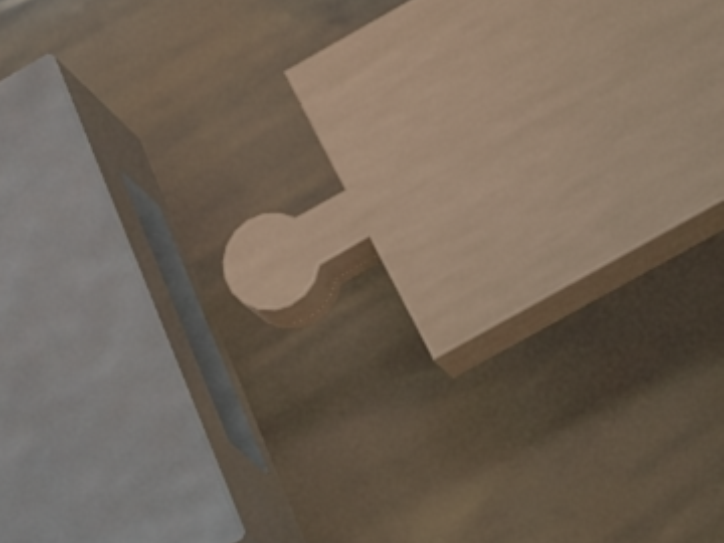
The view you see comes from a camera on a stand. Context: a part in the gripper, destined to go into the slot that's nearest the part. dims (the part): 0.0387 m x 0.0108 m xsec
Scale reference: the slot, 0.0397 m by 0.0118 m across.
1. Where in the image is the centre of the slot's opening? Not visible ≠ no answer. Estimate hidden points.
[192, 319]
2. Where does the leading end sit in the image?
[239, 294]
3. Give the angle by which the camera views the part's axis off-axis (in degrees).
82.3°
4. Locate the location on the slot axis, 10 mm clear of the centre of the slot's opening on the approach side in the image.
[266, 278]
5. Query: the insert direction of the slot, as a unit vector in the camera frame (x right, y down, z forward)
[-0.85, 0.49, 0.20]
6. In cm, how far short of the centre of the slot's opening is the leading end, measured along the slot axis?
0.7 cm
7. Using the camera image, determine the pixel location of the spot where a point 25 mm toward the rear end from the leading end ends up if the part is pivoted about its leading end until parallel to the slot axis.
[427, 189]
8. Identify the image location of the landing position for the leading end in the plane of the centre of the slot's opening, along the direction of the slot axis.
[187, 323]
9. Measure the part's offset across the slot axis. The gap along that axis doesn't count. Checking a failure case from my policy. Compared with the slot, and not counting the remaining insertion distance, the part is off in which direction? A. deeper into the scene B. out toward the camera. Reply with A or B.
B
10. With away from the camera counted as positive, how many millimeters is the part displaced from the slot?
-4 mm
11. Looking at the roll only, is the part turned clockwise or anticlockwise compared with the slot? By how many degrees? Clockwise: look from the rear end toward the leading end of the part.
Anticlockwise, 13.4°
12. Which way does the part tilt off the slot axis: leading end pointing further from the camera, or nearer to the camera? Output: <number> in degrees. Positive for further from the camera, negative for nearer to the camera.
-3.4
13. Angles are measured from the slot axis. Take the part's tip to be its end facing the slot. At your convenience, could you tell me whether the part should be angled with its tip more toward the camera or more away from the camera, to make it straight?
Away
